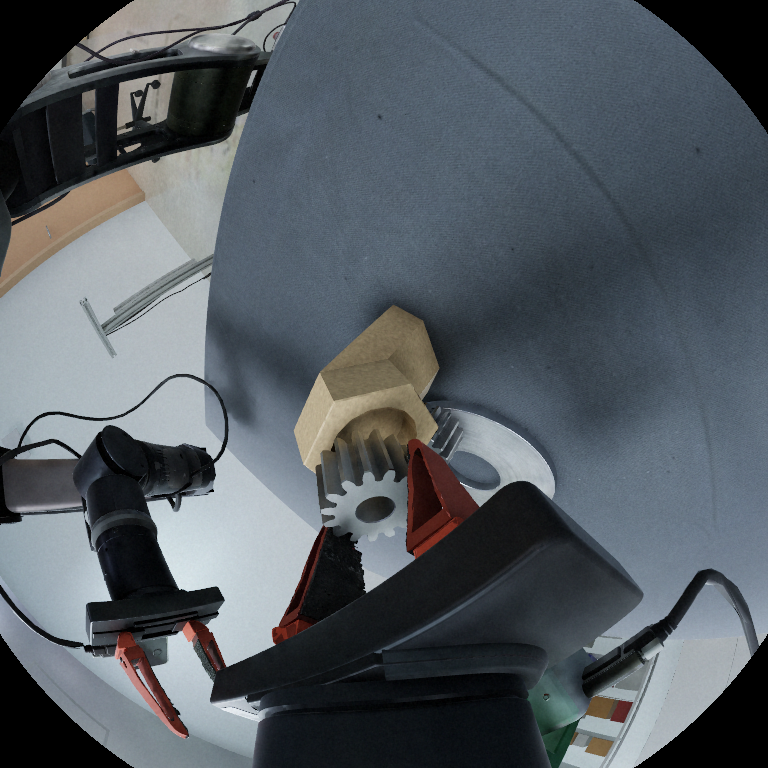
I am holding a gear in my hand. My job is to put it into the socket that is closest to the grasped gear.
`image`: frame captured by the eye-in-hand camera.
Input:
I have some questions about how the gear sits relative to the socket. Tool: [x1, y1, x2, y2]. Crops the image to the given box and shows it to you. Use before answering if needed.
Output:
[270, 350, 470, 550]
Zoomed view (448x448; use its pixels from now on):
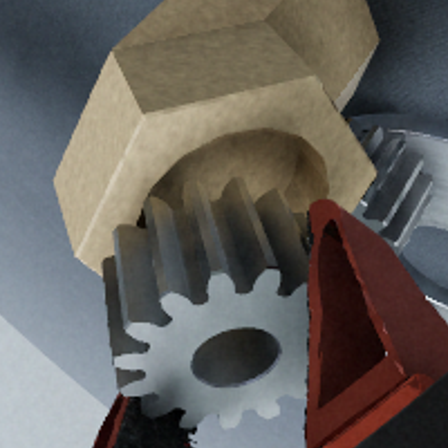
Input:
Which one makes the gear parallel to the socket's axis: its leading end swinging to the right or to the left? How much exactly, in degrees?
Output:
left, 8 degrees
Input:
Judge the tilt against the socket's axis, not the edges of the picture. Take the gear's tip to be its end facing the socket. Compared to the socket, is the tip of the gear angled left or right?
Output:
Right.
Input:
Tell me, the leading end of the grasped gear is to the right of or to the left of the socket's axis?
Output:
left
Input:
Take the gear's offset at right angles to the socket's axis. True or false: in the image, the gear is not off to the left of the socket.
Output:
False
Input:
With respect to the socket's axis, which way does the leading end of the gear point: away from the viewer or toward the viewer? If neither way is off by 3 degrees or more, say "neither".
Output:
away
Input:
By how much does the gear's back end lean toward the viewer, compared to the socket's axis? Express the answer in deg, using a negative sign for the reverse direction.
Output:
7
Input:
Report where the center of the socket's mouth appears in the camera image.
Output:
(236, 215)
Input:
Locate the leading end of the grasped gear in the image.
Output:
(209, 263)
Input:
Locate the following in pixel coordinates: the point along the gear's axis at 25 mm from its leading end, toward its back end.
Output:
(236, 357)
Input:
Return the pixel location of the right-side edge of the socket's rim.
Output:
(326, 165)
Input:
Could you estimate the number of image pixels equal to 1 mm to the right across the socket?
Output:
4.8
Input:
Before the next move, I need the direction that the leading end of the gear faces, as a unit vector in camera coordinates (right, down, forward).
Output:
[-0.23, -0.44, 0.87]
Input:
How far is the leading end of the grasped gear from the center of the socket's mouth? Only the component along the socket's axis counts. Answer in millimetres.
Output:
9.4 mm
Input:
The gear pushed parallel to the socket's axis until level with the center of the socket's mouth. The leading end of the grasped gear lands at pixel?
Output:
(193, 233)
